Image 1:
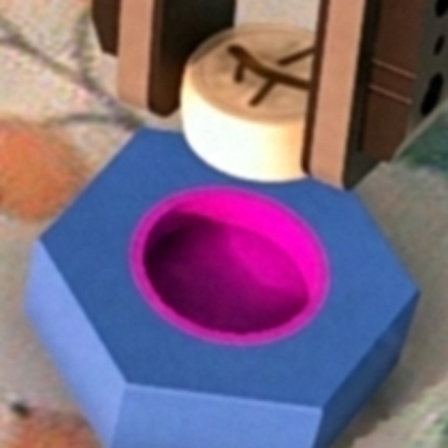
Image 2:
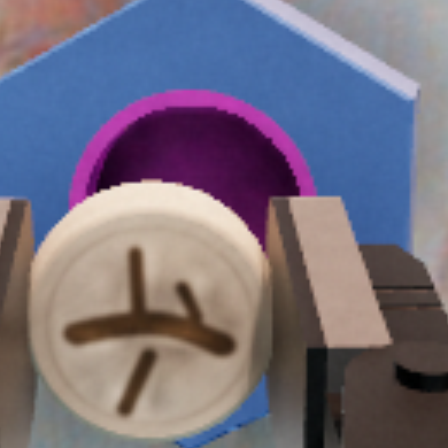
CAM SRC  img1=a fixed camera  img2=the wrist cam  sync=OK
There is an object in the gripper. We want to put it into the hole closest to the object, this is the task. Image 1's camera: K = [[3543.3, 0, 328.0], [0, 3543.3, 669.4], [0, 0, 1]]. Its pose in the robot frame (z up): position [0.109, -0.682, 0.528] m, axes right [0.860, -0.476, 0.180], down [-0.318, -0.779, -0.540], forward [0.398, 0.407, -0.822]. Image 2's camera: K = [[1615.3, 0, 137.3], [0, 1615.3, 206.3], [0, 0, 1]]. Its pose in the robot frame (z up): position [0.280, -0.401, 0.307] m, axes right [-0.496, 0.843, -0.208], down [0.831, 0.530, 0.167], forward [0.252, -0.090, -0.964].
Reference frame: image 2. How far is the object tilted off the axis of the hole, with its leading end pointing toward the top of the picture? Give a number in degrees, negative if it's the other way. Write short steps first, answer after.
Leading end at (150, 295)
10 mm back along its center line: (150, 327)
If it were straight, that would be at (129, 318)
The difference has a component of 8.3 px toward the bottom of the picture
At about 10.1 px/mm, that's 8.3 / 10.1 = 0.8 mm
Its tail end leans asin(0.8 / 10) = 5° that way, so its leading end points toward the top of the picture
Answer: 5
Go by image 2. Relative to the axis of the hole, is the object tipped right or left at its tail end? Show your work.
Leading end at (150, 295)
10 mm back along its center line: (150, 327)
If it were straight, that would be at (129, 318)
The difference has a component of 20.0 px right
At about 10.17 px/mm, that's 20.0 / 10.17 = 2.0 mm
Its tail end leans asin(2.0 / 10) = 12° that way, so its leading end points left
Answer: right
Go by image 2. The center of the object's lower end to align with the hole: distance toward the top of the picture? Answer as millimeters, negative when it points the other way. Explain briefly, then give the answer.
Leading end at (150, 295), hole at (191, 216)
Gap along the axis ≈ 26.8 mm
Pushed straight in, it lands at (196, 245)
Its miss has a component of 29.3 px toward the bottom of the picture
Scale that way ≈ 8.32 px/mm
Offset = 29.3 / 8.32 = 3.5 mm
Answer: 3.5
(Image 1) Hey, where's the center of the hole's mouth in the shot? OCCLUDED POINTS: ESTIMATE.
(230, 264)
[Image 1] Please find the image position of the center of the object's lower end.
(268, 129)
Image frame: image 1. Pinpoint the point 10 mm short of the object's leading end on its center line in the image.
(271, 73)
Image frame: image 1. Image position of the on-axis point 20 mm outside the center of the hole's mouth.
(251, 176)
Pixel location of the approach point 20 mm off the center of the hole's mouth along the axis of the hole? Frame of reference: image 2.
(158, 248)
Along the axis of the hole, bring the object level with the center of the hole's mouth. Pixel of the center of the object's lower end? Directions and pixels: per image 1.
(239, 248)
